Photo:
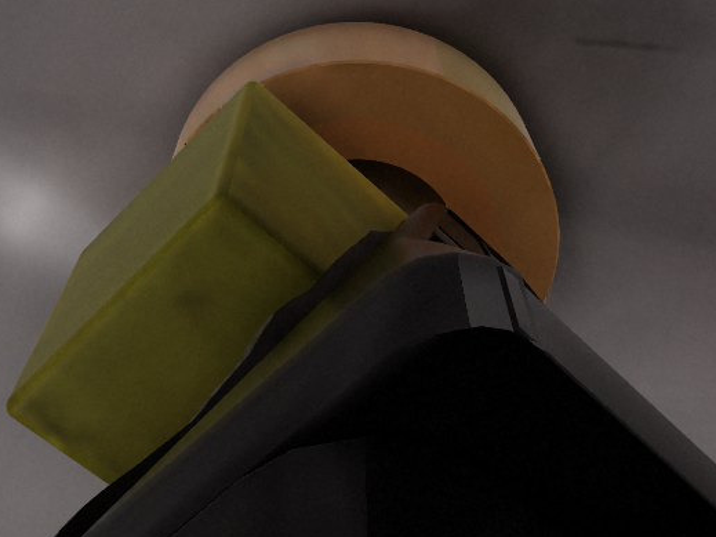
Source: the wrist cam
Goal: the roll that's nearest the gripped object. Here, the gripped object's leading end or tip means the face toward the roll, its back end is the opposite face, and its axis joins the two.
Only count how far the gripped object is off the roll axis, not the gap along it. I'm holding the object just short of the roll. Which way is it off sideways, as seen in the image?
Left.

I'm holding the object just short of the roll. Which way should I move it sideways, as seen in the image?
Right.

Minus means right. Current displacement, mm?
0.9 mm

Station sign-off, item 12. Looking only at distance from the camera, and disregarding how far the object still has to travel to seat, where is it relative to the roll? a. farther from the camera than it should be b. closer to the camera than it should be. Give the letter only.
a
